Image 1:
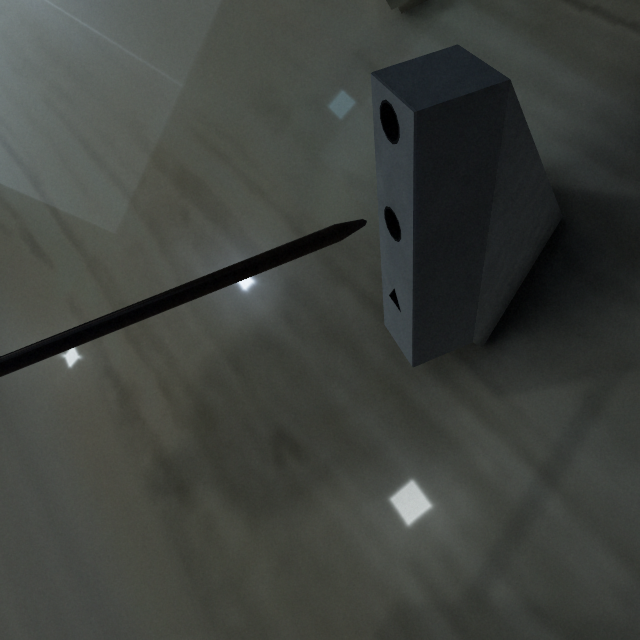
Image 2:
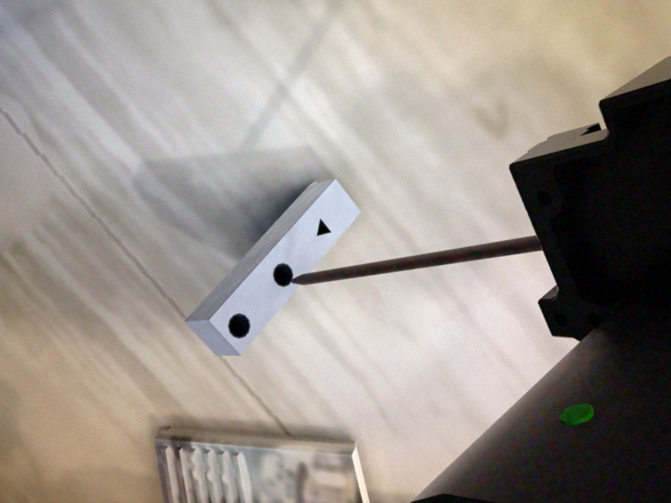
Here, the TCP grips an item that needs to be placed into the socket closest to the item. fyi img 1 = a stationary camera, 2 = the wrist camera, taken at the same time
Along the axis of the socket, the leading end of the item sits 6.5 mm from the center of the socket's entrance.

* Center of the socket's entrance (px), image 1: (392, 224)
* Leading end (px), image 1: (367, 220)
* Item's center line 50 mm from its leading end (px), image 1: (199, 287)
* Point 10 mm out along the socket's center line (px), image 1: (360, 236)
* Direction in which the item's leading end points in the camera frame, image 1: [0.92, -0.38, 0.10]
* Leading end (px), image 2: (291, 281)
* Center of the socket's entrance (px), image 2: (283, 275)
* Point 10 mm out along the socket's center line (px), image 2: (295, 273)
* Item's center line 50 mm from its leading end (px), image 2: (367, 269)
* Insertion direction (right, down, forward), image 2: [-0.59, 0.11, 0.80]
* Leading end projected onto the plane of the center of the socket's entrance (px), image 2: (283, 282)
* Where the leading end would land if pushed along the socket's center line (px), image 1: (388, 213)

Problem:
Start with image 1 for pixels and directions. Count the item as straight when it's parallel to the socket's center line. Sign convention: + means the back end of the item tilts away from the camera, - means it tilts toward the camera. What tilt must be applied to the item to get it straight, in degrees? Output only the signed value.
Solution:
-3

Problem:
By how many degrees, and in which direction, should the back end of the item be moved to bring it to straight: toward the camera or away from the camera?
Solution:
3°, toward the camera

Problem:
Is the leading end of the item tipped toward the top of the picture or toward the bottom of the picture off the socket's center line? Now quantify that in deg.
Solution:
Up, 1°

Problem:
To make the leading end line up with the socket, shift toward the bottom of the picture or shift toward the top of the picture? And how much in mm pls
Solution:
Down, 3 mm
